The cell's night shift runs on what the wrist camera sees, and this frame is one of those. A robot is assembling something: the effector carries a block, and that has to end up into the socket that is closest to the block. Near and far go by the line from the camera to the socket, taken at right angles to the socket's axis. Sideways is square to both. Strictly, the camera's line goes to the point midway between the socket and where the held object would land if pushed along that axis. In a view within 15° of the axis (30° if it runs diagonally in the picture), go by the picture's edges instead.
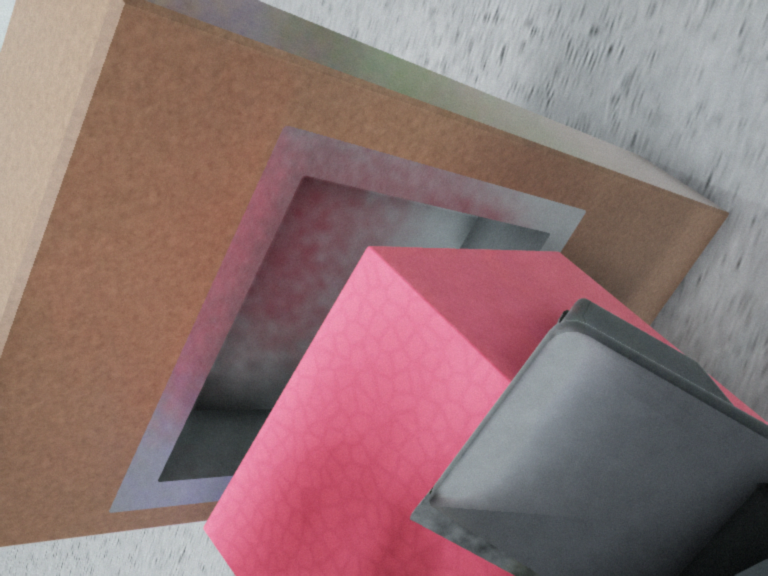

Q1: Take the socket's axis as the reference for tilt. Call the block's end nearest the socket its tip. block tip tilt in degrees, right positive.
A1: -3

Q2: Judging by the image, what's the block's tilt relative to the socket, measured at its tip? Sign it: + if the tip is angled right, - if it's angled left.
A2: -3°

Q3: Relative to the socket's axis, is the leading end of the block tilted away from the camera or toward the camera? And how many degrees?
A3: toward, 11°

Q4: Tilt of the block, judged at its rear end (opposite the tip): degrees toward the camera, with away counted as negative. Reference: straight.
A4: -11°

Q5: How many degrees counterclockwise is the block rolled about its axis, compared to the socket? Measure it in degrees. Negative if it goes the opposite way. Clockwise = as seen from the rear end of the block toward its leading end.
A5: 0
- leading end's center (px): (394, 377)
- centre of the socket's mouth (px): (367, 349)
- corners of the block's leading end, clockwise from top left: (367, 244), (558, 250), (411, 459), (201, 528)
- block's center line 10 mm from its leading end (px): (431, 416)
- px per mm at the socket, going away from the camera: 3.1
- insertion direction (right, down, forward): [-0.53, -0.57, 0.63]
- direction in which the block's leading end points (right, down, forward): [-0.63, -0.62, 0.47]
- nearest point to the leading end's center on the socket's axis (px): (393, 380)
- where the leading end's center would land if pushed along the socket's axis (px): (368, 346)
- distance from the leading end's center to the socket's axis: 0.6 mm
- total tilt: 11°
